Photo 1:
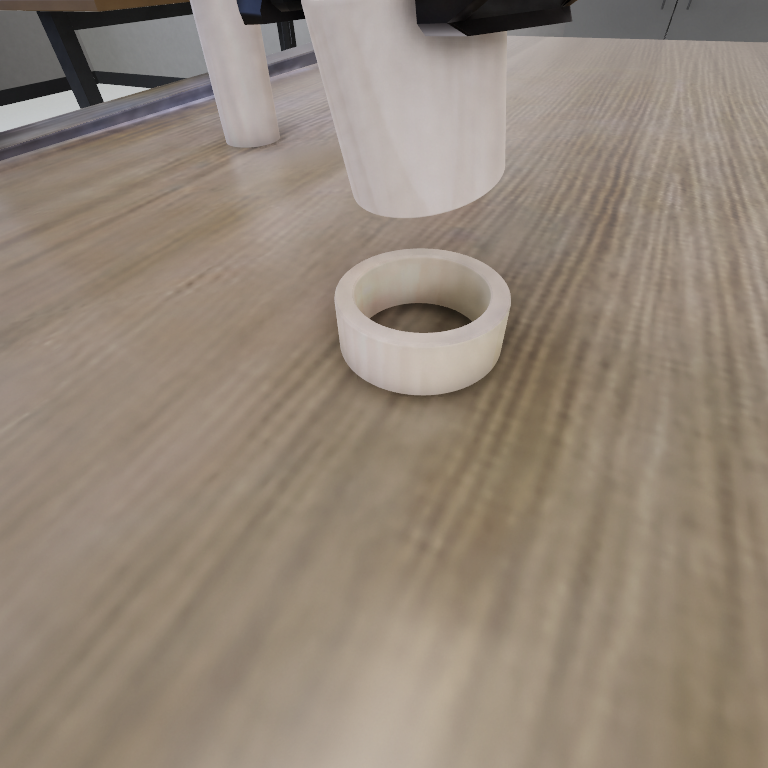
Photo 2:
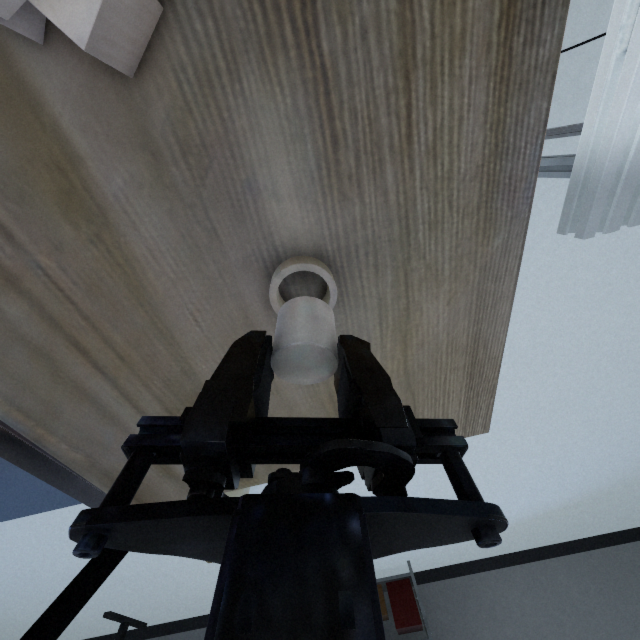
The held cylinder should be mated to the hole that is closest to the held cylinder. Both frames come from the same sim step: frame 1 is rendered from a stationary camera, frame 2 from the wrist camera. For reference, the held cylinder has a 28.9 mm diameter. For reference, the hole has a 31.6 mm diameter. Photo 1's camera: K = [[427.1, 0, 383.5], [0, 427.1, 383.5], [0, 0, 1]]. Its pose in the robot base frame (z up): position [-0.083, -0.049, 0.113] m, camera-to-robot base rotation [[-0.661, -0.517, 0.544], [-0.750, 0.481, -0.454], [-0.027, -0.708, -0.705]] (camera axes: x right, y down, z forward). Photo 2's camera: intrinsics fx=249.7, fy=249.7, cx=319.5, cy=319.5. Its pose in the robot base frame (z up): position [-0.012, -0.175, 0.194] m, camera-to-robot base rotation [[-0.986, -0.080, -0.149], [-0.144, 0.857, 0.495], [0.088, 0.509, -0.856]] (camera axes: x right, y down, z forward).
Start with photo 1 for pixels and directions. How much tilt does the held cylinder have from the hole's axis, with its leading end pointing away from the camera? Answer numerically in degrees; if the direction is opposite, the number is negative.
7

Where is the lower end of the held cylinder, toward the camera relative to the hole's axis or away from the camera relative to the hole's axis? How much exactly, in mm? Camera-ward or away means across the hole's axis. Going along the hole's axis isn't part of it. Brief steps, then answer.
Photo 1: leading end at (426, 176), hole at (421, 289)
Photo 2: leading end at (306, 318), hole at (303, 296)
Let g be the gap along the axis, d the offset away from photo 1's camera, and s the offset to the right in photo 1
s ≈ 0.0 mm
In photo 1 it looks 21.1 mm out along the axis: 0.84 g + 0.54 d = 21.1
In photo 2 it looks 11.3 mm out along the axis: 0.43 g - 0.75 d - 0.5 s = 11.3
Solving: g = 25.4 mm, d = -0.5 mm
Answer: Toward, 0.5 mm

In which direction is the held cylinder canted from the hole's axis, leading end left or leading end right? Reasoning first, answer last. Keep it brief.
Leading end at (426, 176)
20 mm back along its center line: (410, 49)
If it were straight, that would be at (431, 43)
The difference has a component of 21.2 px left
At about 6.41 px/mm, that's 21.2 / 6.41 = 3.3 mm
Its rear end leans asin(3.3 / 20) = 9° that way, so its leading end points right
Answer: Right
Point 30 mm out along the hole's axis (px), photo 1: (427, 148)
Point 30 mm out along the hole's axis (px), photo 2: (305, 322)
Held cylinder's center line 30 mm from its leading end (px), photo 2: (304, 365)
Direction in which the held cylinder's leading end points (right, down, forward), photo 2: [-0.02, -0.67, 0.74]
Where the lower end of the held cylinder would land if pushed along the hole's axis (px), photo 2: (304, 297)
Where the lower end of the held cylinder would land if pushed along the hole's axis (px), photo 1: (421, 290)

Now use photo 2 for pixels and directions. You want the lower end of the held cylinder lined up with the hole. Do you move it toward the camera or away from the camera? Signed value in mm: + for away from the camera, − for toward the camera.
-0.5
